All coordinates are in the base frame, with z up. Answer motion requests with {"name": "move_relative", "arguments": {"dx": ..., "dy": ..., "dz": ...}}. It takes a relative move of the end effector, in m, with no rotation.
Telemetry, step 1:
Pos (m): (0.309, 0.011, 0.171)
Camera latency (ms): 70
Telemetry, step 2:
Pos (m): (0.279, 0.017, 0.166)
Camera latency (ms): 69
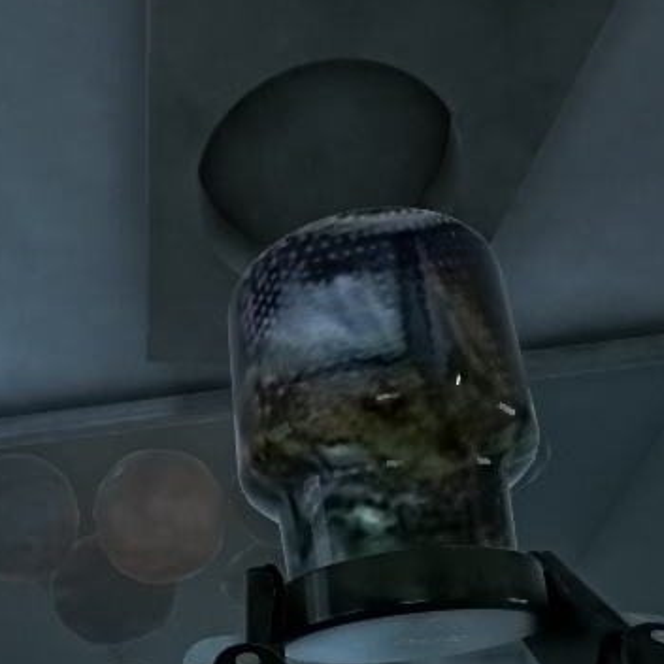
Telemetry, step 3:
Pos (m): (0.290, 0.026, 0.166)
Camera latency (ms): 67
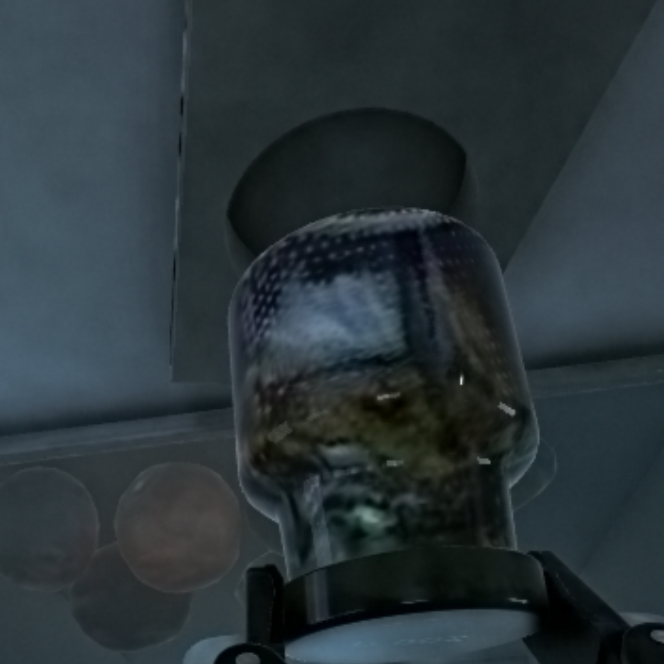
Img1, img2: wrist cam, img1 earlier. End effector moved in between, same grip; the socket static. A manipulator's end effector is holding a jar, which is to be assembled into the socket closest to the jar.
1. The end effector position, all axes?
(0.290, 0.026, 0.166)
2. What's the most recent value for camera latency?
67 ms
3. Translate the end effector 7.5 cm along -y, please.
{"name": "move_relative", "arguments": {"dx": 0.000, "dy": -0.075, "dz": 0.000}}
